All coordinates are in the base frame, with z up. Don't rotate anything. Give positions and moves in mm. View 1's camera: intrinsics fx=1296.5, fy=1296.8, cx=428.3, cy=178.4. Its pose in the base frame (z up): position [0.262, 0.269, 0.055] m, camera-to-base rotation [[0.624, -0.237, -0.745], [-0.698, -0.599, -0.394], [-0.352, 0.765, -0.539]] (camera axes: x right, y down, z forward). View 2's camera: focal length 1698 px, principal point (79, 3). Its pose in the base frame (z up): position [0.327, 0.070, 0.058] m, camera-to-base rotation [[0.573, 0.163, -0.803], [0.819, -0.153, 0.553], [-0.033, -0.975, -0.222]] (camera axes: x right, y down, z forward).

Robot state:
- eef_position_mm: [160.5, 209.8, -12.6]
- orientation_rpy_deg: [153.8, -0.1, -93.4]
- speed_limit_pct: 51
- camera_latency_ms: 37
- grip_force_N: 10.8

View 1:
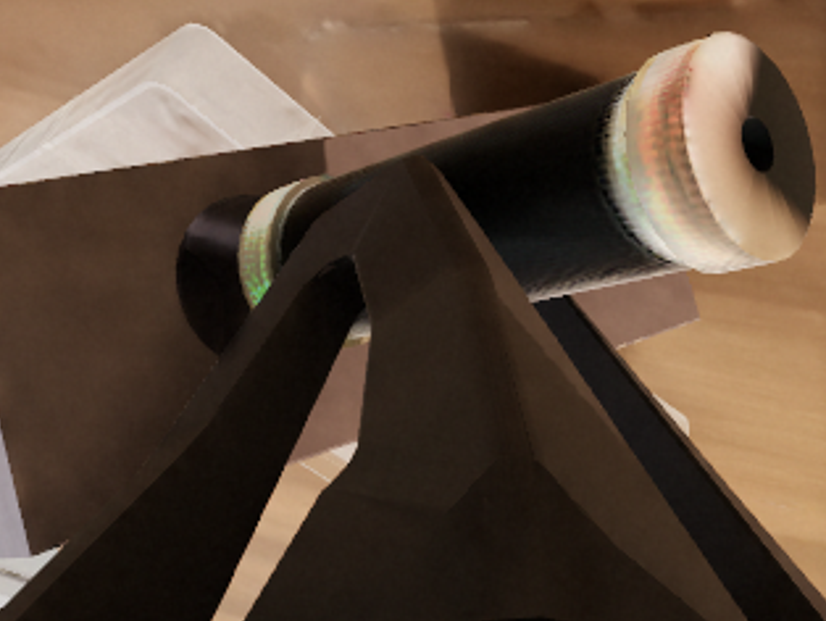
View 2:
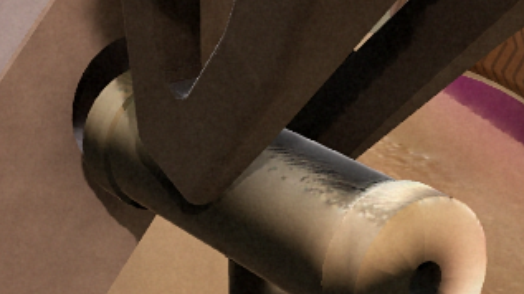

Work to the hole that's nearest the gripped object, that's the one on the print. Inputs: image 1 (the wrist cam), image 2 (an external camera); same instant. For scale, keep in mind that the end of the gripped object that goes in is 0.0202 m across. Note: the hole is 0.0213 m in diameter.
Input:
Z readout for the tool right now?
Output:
-12.6 mm

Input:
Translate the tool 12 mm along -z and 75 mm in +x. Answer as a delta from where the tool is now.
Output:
[75.0, 0.0, -12.0]
